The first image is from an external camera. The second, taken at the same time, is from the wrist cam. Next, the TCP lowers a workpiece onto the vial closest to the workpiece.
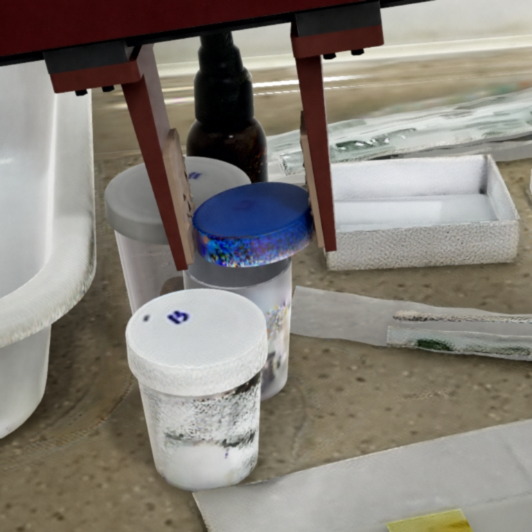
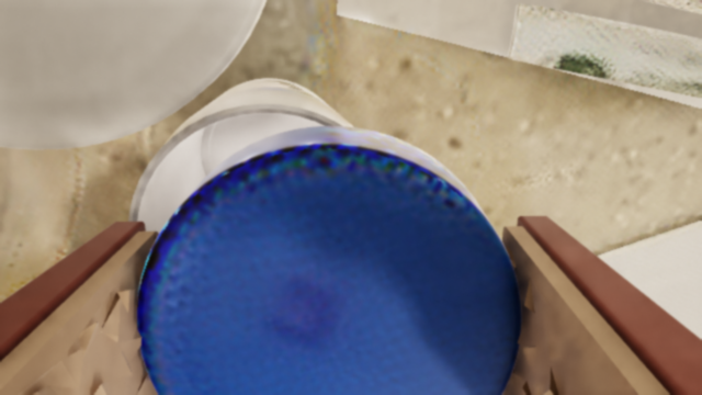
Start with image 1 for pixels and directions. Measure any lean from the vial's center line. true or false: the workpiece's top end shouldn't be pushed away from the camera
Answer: true

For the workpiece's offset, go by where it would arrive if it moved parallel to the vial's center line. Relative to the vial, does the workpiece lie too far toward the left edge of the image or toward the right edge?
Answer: It lies too far toward the right edge.

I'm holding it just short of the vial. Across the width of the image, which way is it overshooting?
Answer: To the right.

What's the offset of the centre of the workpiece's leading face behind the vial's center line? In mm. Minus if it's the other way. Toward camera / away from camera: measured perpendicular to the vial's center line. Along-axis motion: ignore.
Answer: -3

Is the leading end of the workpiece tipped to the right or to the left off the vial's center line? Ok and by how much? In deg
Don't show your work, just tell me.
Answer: right, 7°
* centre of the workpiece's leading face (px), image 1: [257, 236]
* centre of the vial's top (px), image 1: [236, 259]
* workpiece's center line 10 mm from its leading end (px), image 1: [252, 209]
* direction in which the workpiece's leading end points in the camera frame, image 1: [0.16, 0.86, 0.47]
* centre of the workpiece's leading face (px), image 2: [332, 291]
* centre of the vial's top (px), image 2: [269, 239]
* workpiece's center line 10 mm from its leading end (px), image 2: [329, 334]
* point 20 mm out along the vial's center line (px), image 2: [267, 316]
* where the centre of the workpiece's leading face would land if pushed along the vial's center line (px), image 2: [325, 256]
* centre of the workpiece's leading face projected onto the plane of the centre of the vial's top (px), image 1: [258, 263]

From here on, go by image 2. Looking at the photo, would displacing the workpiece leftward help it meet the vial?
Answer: Yes

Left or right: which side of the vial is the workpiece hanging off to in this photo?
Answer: right
